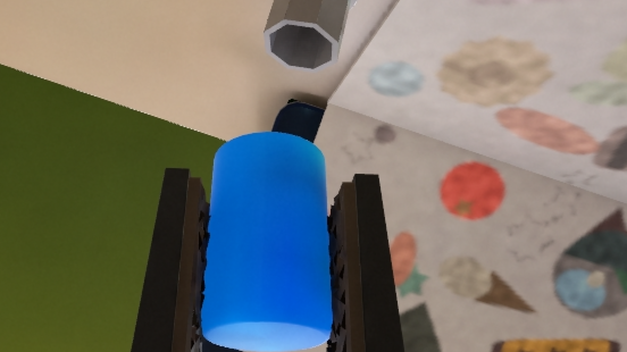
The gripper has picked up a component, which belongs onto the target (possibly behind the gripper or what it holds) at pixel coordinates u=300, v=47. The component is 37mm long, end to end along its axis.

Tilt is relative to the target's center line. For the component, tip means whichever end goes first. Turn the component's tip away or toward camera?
toward
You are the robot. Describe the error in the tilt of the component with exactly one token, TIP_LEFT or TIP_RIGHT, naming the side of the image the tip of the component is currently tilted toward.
TIP_LEFT
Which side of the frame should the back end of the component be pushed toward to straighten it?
Left
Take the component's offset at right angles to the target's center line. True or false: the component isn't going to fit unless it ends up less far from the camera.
True
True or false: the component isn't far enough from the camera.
False
